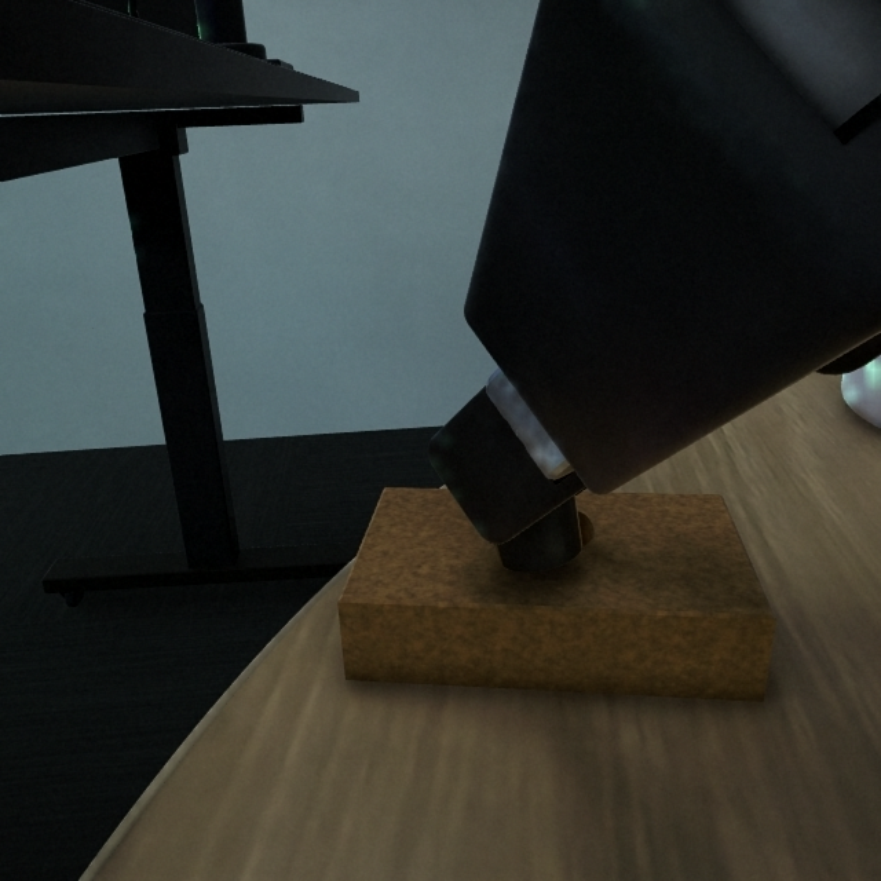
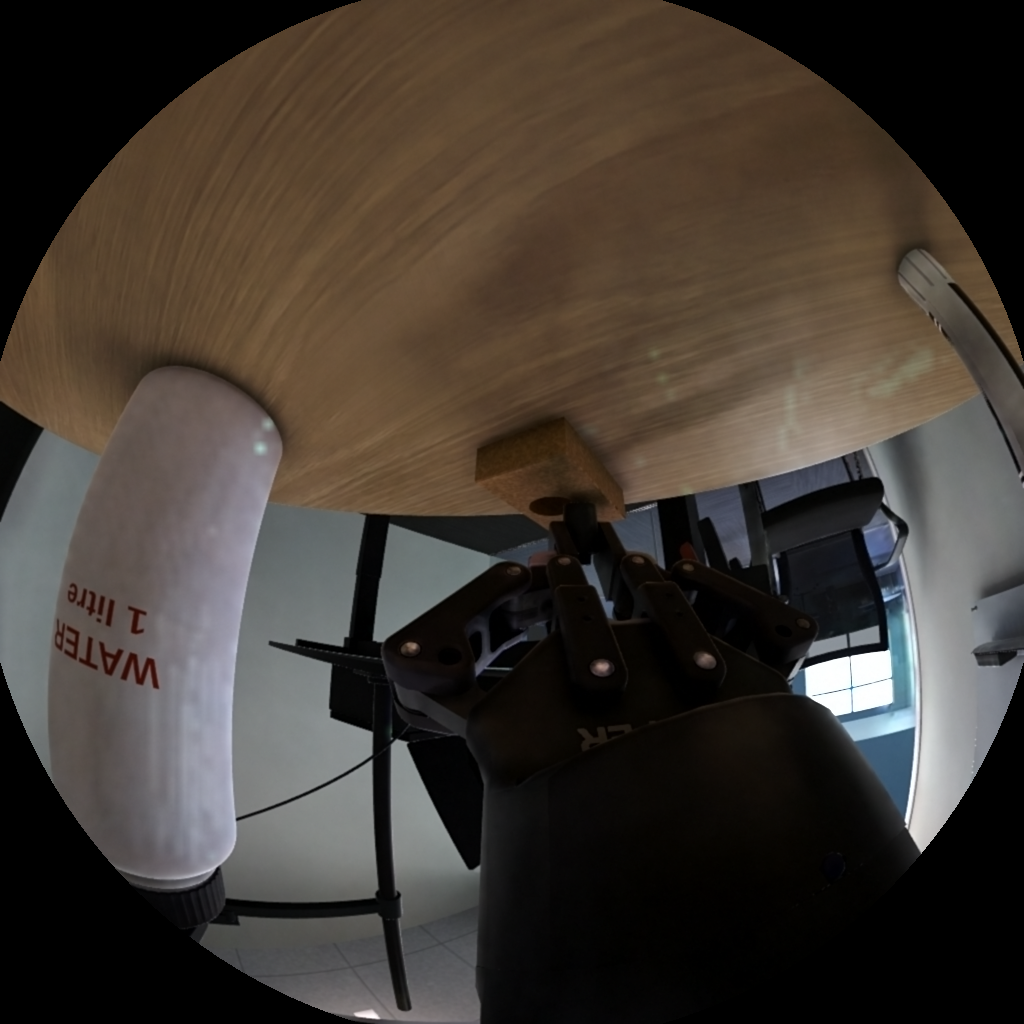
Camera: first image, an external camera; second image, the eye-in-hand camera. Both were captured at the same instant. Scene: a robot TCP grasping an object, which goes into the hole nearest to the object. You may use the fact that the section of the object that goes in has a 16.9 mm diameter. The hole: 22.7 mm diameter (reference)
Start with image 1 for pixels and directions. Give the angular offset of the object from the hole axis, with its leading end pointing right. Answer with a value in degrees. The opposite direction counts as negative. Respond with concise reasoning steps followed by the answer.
Leading end at (541, 554)
10 mm back along its center line: (530, 504)
If it were straight, that would be at (541, 506)
The difference has a component of 11.9 px left
At about 5.54 px/mm, that's 11.9 / 5.54 = 2.1 mm
Its tail end leans asin(2.1 / 10) = 12° that way, so its leading end points right
Answer: 12
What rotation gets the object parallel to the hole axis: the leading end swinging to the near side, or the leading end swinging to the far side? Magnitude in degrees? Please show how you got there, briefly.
If it were straight, the object would be seen about 59° from end-on
It's seen about 67° from end-on
Its tail end leans 67 - 59 = 8° to the far side, so its leading end points to the near side
Answer: 8 deg to the far side
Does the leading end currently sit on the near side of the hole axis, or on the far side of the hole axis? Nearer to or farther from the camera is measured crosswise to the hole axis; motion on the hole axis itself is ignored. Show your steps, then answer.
Image 1: leading end at (541, 554), hole at (537, 527)
Image 2: leading end at (579, 505), hole at (551, 506)
Let g be the gap along the axis, d the offset away from image 1's camera, and s the offset to the right in image 1
s ≈ 0.7 mm
In image 1 it looks -4.8 mm out along the axis: 0.87 g + 0.49 d = -4.8
In image 2 it looks 13.3 mm across the axis (right is positive): -0.89 d - 0.46 s = 13.3
Solving: g = 3.1 mm, d = -15.3 mm
Answer: near side
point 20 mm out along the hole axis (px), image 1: (539, 437)
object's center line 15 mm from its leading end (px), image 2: (580, 536)
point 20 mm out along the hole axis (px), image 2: (552, 544)
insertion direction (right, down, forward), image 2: [0.02, -0.91, 0.41]
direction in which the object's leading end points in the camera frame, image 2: [0.01, -0.99, 0.17]
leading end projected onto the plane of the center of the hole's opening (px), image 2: (579, 499)
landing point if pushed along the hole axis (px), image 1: (540, 568)
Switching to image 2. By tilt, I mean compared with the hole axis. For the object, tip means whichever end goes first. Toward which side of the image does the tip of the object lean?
Right
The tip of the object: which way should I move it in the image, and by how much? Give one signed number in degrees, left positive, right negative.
2°
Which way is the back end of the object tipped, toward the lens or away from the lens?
Away from the lens
